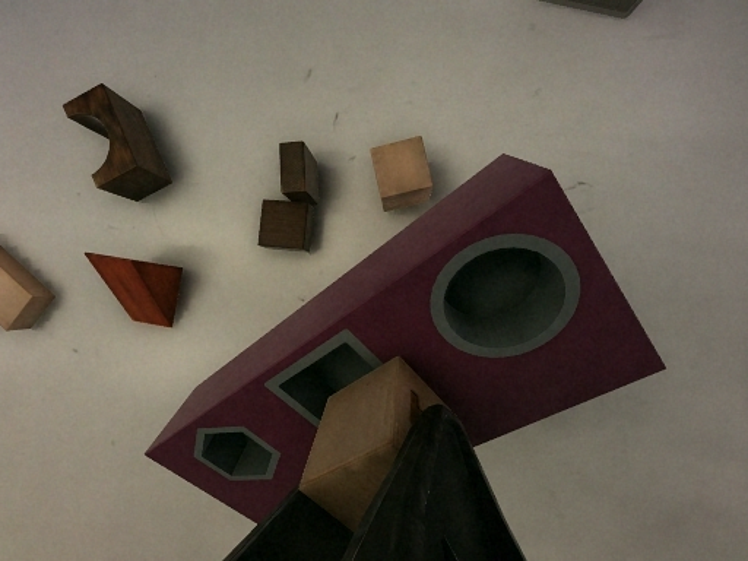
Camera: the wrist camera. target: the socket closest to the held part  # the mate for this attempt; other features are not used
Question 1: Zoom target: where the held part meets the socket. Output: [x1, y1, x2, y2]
[280, 170, 670, 560]
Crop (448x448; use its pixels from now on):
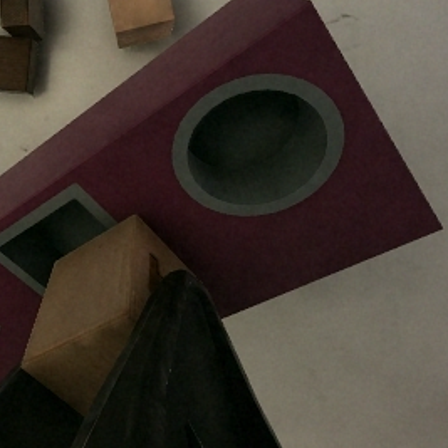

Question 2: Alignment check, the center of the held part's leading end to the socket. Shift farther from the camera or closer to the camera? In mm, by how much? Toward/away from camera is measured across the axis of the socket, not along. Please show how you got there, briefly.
Leading end at (127, 271), socket at (71, 257)
Gap along the axis ≈ 1.6 mm
Pushed straight in, it lands at (127, 266)
Its miss has a component of 1.2 px farther from the camera
Scale that way ≈ 2.45 px/mm
Offset = 1.2 / 2.45 = 0.5 mm
=> 0.5 mm closer

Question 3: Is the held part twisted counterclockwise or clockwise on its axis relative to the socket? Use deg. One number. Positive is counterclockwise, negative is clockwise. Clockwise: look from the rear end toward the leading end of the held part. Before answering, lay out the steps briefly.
Across its leading end, its midline runs from (88, 292) to (170, 248)
Matched to the socket, that would run from (88, 291) to (171, 249)
So it's rolled about 1° counterclockwise
=> 1

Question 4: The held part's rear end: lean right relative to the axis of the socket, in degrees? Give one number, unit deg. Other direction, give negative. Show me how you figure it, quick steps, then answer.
Leading end at (127, 271)
20 mm back along its center line: (121, 338)
If it were straight, that would be at (124, 340)
The difference has a component of 3.6 px left
At about 4.26 px/mm, that's 3.6 / 4.26 = 0.8 mm
Its rear end leans asin(0.8 / 20) = 2° that way, so its leading end points right
=> -2

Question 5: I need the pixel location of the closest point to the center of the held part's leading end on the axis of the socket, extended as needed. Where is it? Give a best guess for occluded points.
(70, 262)
